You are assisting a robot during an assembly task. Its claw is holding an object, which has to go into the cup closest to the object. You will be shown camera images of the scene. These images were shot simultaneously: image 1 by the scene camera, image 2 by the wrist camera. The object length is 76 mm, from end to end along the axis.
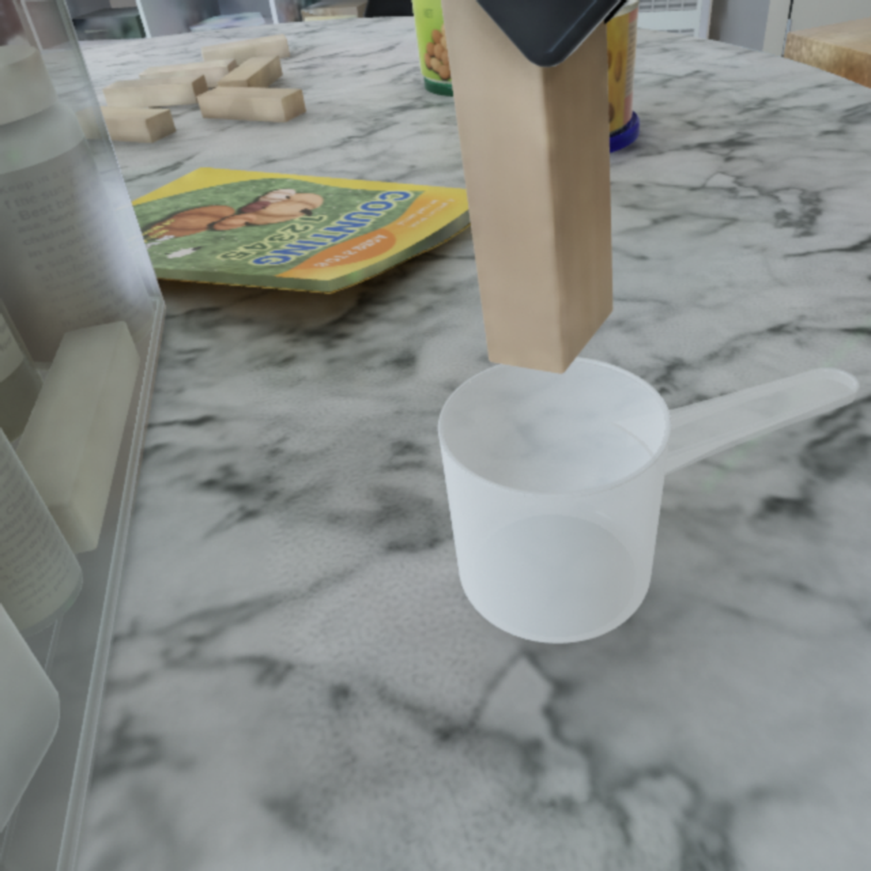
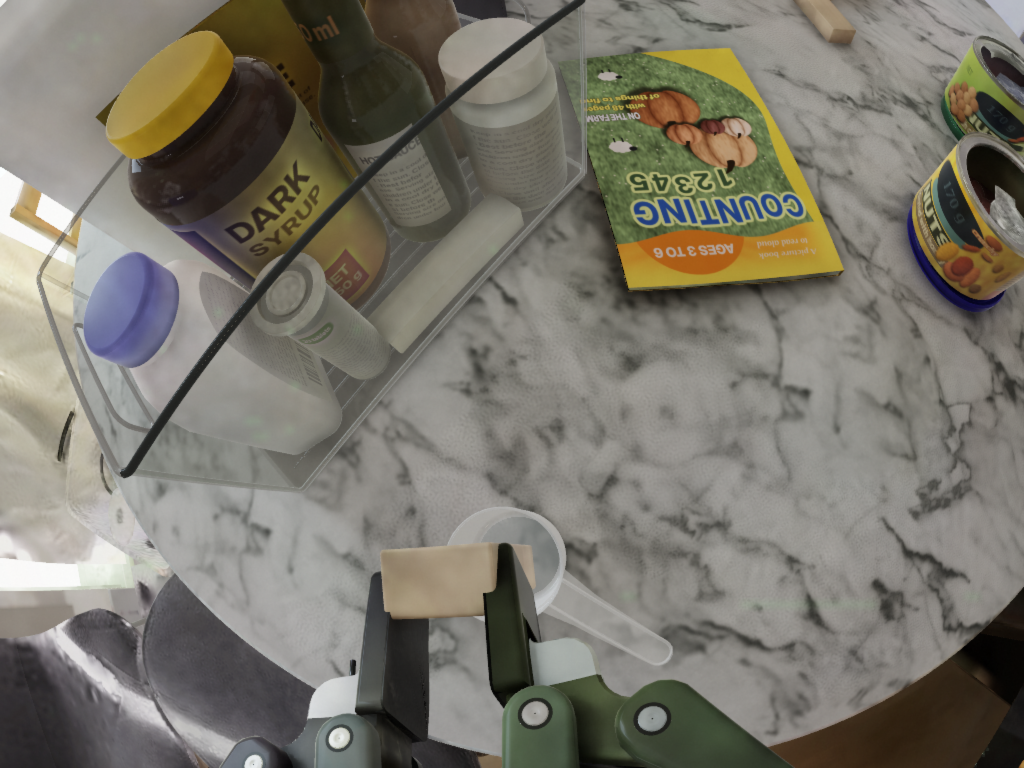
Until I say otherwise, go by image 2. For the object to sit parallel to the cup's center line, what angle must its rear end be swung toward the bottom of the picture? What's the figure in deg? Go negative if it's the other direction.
4
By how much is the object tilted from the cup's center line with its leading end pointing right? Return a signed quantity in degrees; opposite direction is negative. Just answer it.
0
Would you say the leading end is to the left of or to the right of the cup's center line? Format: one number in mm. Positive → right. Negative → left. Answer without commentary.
2
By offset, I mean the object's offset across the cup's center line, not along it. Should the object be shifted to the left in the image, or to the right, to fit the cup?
It should be shifted to the left.
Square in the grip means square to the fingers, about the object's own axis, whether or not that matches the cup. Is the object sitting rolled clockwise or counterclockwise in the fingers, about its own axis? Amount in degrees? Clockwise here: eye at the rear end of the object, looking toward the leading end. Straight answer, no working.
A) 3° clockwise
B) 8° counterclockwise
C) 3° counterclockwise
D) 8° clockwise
D
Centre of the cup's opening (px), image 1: [551, 417]
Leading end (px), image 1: [552, 336]
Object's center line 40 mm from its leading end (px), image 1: [536, 120]
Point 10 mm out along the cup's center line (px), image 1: [551, 376]
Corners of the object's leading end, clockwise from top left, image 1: [543, 303], [614, 311], [563, 376], [487, 363]
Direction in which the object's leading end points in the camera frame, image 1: [0.16, 0.80, 0.58]
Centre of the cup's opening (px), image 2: [502, 566]
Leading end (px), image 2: [498, 569]
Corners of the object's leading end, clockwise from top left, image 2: [462, 551], [531, 544], [536, 588], [466, 593]
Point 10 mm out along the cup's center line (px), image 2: [497, 569]
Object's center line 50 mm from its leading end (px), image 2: [465, 576]
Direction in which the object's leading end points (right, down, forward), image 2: [0.15, 0.32, 0.94]
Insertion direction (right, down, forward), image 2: [0.15, 0.25, 0.96]
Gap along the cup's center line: 18 mm
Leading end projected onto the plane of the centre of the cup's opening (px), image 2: [506, 565]
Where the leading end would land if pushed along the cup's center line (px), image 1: [553, 411]
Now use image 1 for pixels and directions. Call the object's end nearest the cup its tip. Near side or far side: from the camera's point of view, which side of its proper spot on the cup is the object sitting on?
Far side
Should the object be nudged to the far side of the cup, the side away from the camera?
No
